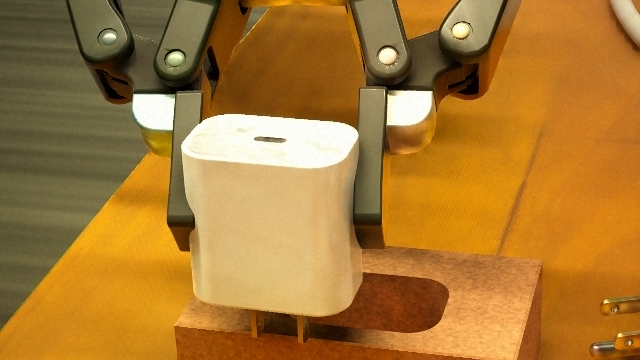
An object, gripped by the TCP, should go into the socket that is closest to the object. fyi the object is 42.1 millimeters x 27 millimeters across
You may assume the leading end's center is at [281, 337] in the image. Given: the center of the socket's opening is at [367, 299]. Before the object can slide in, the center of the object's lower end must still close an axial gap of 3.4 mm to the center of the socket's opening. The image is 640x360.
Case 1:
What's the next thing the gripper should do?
Shift the object 24.0 mm right and 21.7 mm farther from the camera. Then slide it straight in.
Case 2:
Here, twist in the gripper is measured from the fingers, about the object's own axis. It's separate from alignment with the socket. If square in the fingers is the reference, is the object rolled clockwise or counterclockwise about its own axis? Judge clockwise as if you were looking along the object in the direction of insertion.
clockwise
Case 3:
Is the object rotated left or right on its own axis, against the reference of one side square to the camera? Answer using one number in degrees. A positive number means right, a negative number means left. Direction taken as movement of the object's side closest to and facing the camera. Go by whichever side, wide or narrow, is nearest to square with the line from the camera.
-19
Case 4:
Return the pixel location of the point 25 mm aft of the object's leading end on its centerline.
[276, 254]
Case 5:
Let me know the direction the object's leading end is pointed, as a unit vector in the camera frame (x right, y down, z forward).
[0.04, 0.90, 0.44]
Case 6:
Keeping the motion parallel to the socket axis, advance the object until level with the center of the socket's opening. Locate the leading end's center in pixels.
[282, 348]
